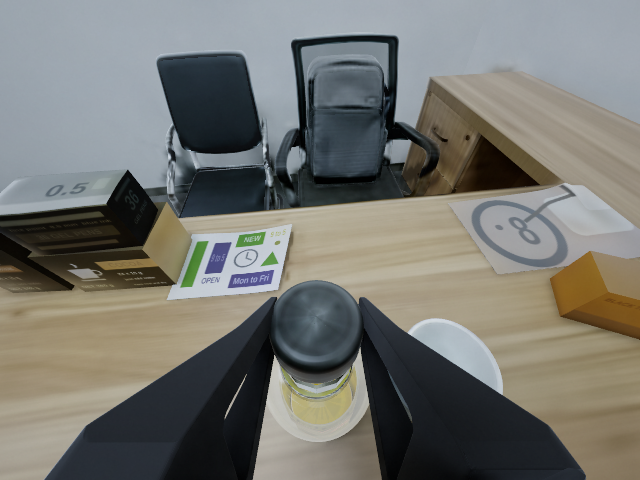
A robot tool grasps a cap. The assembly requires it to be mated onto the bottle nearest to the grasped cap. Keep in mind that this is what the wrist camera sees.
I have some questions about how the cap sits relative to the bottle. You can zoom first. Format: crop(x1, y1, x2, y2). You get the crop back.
crop(210, 230, 400, 420)
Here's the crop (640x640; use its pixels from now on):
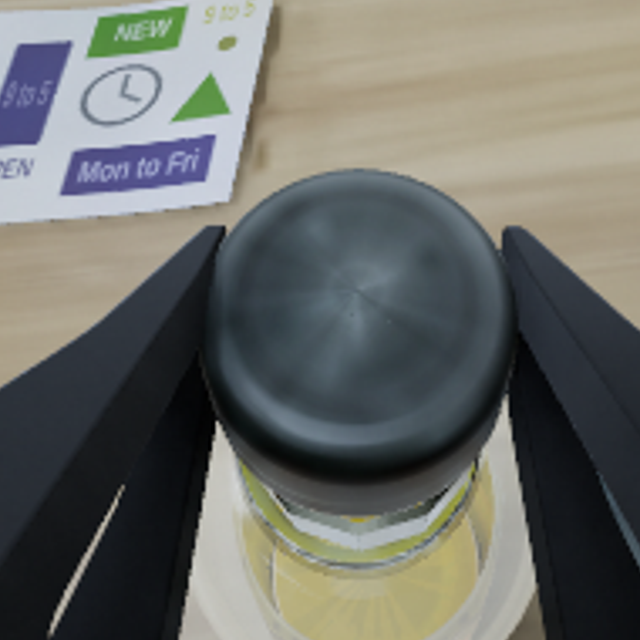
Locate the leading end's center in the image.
[358, 351]
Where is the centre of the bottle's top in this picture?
[360, 387]
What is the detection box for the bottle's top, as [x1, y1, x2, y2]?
[236, 268, 486, 532]
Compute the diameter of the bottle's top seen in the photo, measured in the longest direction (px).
267
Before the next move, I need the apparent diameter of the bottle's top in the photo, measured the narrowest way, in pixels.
249
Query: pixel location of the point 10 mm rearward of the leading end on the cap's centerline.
[358, 319]
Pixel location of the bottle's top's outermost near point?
[372, 534]
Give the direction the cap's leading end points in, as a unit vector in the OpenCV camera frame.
[0.00, 0.71, 0.71]
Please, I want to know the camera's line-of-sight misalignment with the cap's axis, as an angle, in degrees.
23
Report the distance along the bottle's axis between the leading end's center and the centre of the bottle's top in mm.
3.6 mm
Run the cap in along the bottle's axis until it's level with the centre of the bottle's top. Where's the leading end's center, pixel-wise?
[359, 359]
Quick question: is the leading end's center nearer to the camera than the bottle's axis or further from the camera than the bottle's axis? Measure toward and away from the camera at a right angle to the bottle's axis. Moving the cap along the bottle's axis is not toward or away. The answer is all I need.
Further
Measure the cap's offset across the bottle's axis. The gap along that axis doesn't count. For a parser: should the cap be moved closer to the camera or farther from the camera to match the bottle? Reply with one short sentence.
It should be moved closer to the camera.
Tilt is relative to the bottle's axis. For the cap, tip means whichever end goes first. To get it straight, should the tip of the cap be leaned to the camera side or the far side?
Lean it 5° to the far side.
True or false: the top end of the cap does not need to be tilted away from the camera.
True
